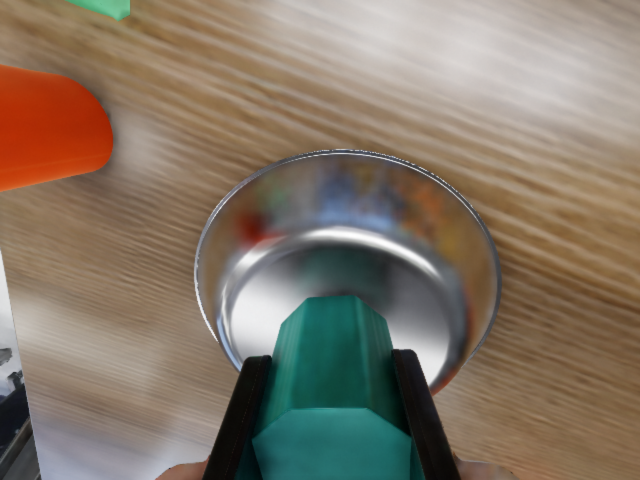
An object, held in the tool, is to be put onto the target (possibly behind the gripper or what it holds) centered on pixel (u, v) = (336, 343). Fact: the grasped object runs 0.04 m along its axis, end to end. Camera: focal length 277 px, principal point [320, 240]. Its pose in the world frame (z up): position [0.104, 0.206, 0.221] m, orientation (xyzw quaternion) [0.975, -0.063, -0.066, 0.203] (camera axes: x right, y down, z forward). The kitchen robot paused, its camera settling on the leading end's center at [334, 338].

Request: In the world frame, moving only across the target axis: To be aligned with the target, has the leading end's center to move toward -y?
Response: Yes

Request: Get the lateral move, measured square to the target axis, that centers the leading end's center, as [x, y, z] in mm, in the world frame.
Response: [0.1, -5.1, 0.0]

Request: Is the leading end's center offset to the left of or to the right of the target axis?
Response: Left

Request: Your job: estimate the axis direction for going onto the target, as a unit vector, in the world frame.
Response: [0.00, 0.00, -1.00]

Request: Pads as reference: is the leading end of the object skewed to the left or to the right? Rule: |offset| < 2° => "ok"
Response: ok

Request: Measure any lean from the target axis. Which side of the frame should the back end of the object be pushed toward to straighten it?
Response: Left

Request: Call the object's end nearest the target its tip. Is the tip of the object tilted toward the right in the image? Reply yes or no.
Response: no

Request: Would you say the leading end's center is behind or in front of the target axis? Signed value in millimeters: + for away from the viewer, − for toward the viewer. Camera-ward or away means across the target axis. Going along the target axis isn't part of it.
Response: -5.0

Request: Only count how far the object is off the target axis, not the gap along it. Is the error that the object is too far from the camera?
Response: No

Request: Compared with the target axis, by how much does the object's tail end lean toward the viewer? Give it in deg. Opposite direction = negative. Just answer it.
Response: 2

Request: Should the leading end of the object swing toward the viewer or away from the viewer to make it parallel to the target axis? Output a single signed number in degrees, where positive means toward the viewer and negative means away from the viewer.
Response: 2
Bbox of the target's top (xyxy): [220, 233, 464, 422]
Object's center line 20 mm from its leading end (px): [333, 387]
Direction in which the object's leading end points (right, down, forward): [0.05, -0.38, 0.92]
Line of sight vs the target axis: 44°
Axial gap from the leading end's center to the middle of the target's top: 3.0 mm
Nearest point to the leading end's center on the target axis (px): [336, 349]
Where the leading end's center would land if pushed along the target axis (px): [334, 333]
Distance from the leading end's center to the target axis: 5.1 mm
